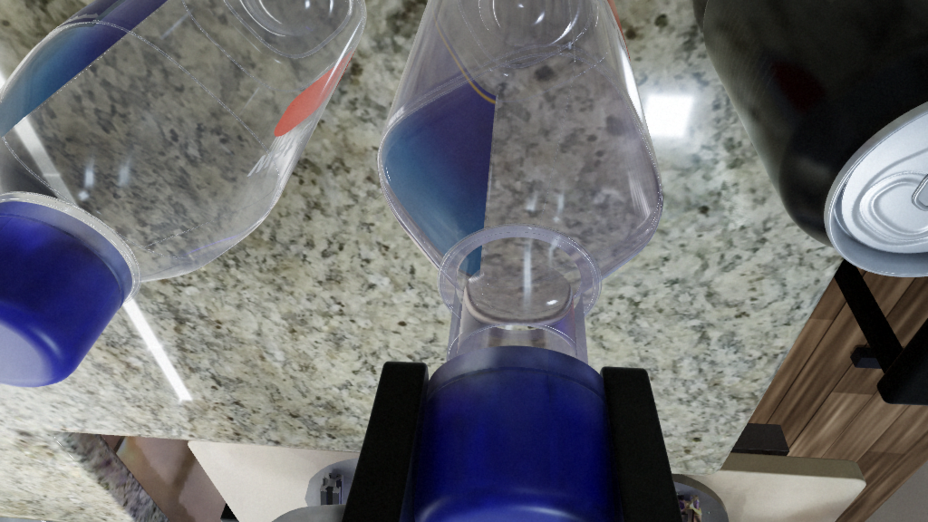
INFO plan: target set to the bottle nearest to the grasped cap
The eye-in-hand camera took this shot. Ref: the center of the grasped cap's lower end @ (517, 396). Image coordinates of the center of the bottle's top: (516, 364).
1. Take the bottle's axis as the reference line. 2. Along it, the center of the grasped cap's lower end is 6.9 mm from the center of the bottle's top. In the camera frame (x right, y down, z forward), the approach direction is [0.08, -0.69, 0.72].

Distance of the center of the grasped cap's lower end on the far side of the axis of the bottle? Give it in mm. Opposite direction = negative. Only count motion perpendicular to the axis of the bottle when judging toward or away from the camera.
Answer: -0.4
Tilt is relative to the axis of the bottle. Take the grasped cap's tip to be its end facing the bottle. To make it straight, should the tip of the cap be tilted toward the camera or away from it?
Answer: The tip should be tilted 4° away from the camera.
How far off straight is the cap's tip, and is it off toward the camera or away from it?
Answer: 4°, toward the camera
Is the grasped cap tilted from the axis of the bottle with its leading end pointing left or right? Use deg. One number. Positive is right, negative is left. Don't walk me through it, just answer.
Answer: 0
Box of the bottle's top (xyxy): [446, 317, 589, 404]
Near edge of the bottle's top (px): (517, 317)
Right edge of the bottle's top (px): (588, 367)
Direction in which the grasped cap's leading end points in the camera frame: [0.08, -0.73, 0.68]
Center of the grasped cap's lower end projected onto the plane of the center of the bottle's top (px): (517, 363)
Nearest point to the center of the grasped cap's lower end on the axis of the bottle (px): (515, 397)
